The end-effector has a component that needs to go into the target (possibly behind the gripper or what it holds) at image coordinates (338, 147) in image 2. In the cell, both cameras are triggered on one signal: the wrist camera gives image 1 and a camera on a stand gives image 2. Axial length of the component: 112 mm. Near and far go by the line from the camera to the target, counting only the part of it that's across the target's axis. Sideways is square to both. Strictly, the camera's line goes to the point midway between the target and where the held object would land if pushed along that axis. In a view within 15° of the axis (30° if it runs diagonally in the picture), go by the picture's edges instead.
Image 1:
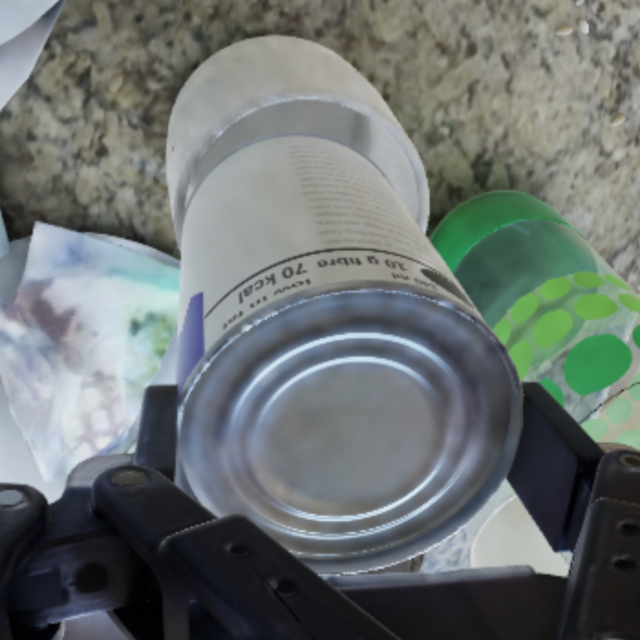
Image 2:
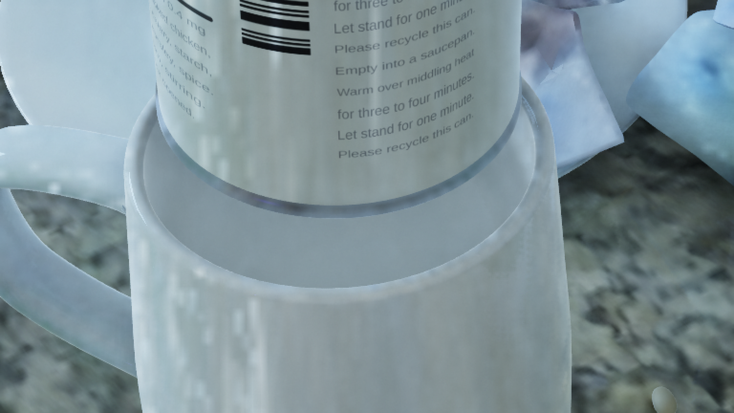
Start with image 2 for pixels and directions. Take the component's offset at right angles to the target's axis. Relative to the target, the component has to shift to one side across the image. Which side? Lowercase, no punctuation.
left
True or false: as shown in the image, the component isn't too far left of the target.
True
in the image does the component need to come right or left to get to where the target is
left
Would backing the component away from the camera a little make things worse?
Yes
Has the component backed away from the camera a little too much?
Yes
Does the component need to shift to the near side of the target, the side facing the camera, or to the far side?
near
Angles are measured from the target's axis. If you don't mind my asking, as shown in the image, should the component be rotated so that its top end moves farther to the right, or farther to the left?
Its top end should move 2° farther to the left.
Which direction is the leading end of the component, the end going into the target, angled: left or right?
left
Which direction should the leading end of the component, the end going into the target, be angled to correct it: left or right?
right
